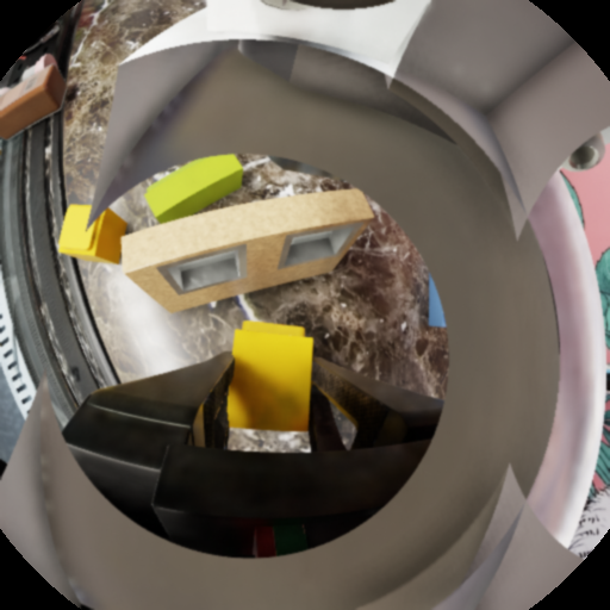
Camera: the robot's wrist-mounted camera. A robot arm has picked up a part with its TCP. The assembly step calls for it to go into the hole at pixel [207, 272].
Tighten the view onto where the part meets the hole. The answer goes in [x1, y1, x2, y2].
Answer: [70, 80, 390, 400]
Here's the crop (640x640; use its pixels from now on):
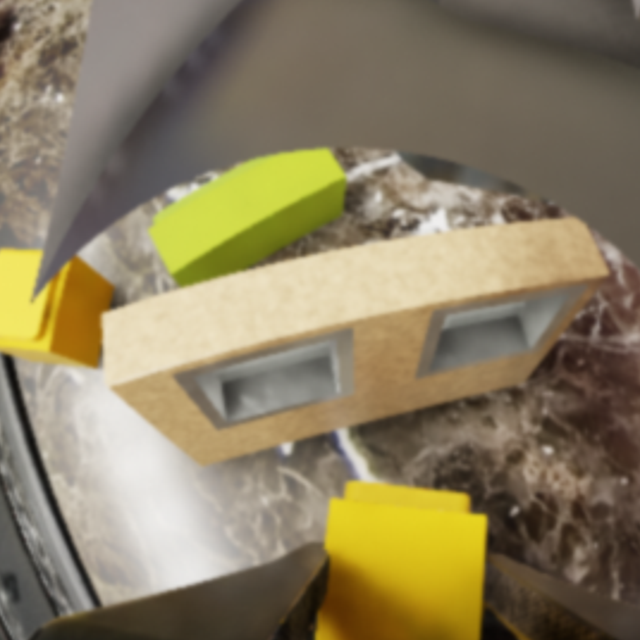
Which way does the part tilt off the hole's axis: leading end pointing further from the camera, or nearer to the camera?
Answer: further
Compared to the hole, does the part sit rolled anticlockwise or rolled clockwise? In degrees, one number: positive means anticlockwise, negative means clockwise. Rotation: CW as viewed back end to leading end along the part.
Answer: -2
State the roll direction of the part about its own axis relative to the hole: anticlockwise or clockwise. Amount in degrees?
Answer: clockwise, 2°
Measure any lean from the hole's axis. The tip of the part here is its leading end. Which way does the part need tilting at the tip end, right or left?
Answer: Left
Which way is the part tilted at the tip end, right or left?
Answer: Right
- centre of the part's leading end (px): (404, 499)
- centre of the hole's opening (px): (274, 385)
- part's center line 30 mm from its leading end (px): (393, 631)
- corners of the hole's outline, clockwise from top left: (192, 376), (336, 339), (340, 392), (227, 422)
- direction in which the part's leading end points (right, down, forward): [0.06, -0.95, 0.32]
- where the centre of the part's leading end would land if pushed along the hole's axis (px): (363, 361)
